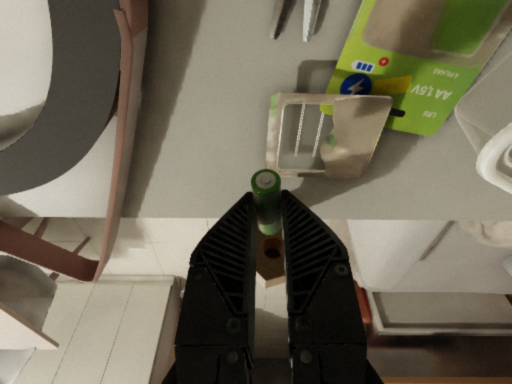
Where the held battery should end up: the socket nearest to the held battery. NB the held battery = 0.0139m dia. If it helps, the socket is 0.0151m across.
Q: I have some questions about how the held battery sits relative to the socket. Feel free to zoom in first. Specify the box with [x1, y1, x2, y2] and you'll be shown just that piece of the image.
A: [210, 170, 310, 270]
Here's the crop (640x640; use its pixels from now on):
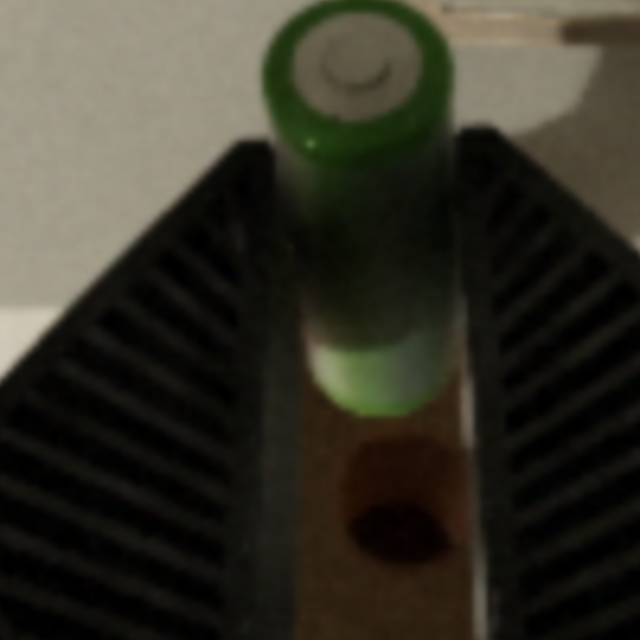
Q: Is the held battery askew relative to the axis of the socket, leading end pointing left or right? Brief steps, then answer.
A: Leading end at (383, 352)
50 mm back along its center line: (355, 57)
If it were straight, that would be at (403, 109)
The difference has a component of 53.7 px left
At about 14.07 px/mm, that's 53.7 / 14.07 = 3.8 mm
Its tail end leans asin(3.8 / 50) = 4° that way, so its leading end points right
So: right
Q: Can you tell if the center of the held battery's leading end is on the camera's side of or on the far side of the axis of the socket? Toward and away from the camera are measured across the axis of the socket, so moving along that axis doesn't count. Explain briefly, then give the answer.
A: Leading end at (383, 352), socket at (406, 497)
Gap along the axis ≈ 33.7 mm
Pushed straight in, it lands at (375, 454)
Its miss has a component of 38.6 px away from the camera
Scale that way ≈ 8.77 px/mm
Offset = 38.6 / 8.77 = 4.4 mm
So: far side
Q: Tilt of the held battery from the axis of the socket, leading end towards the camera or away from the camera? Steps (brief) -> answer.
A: Leading end at (383, 352)
50 mm back along its center line: (355, 57)
If it were straight, that would be at (403, 109)
The difference has a component of 48.5 px away from the camera
At about 12.39 px/mm, that's 48.5 / 12.39 = 3.9 mm
Its tail end leans asin(3.9 / 50) = 4° that way, so its leading end points towards the camera
So: towards
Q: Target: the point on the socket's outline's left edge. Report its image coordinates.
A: (337, 488)
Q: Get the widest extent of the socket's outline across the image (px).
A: 138 px
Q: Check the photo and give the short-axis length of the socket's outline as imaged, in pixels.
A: 133 px
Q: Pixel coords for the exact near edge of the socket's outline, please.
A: (398, 565)
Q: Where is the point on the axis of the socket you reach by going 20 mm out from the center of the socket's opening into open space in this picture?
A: (413, 444)
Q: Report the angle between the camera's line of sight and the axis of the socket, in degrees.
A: 16°
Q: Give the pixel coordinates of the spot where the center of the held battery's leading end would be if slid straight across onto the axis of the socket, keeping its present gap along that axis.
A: (420, 401)
